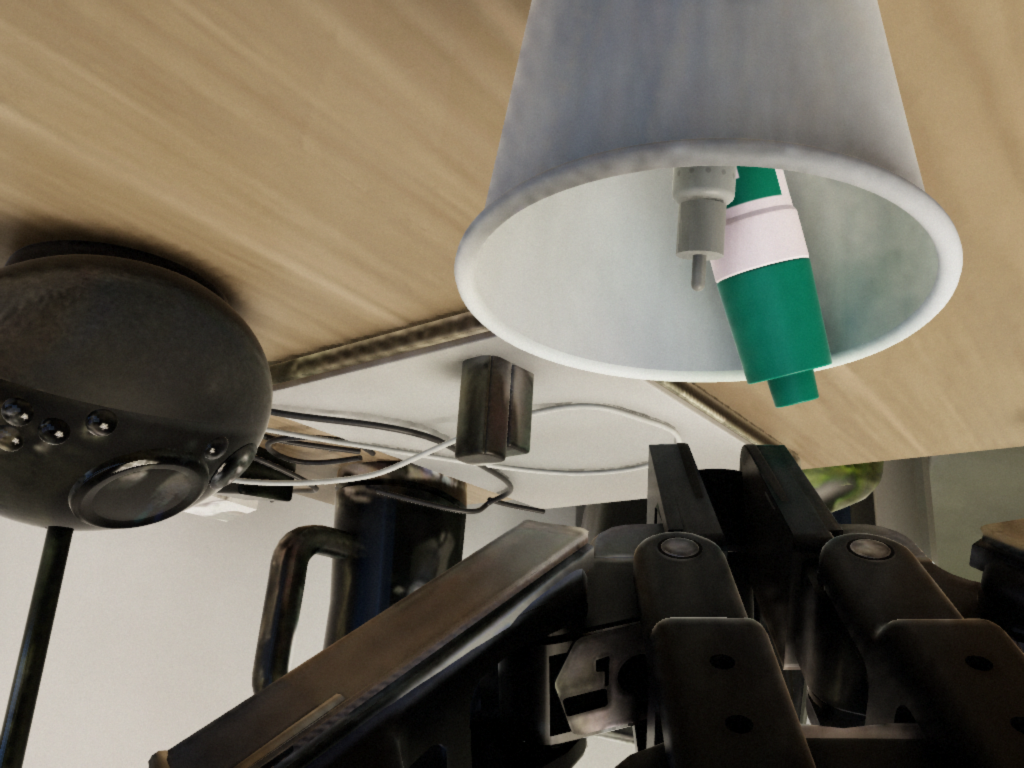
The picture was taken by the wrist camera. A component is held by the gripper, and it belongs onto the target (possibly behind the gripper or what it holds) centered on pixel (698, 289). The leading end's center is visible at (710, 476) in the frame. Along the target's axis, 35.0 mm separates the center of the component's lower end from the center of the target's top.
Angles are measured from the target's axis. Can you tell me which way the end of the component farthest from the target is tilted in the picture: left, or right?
Right
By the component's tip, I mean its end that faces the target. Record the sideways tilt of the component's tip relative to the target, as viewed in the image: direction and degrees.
Left, 2°
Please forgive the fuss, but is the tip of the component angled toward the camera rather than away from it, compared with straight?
Yes
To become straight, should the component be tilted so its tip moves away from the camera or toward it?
It should be tilted so its tip moves away from the camera.
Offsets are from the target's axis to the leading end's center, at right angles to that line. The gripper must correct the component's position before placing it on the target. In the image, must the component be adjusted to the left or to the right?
To the left
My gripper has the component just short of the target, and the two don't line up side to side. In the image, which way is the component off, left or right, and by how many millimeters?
Right, 1.8 mm
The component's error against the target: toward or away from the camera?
Away
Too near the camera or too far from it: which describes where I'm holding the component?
Too far from it.
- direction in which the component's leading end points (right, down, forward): [0.01, -0.95, 0.31]
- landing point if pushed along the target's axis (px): (708, 299)
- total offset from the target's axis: 4.6 mm
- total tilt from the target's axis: 3°
